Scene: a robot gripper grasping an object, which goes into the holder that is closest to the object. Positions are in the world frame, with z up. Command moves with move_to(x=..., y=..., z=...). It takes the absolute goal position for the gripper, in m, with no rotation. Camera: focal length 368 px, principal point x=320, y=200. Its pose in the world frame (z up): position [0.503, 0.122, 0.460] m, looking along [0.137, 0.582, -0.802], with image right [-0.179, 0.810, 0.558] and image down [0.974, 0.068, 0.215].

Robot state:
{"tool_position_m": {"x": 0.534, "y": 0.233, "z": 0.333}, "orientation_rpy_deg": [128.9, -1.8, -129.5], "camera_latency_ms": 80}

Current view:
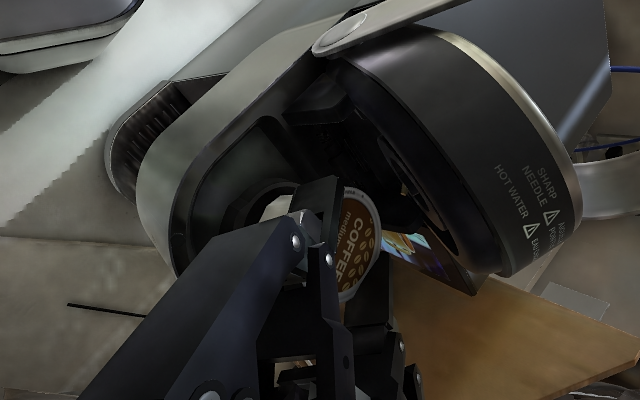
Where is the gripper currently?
{"x": 0.534, "y": 0.233, "z": 0.333}
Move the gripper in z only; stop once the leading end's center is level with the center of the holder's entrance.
move_to(x=0.534, y=0.233, z=0.329)
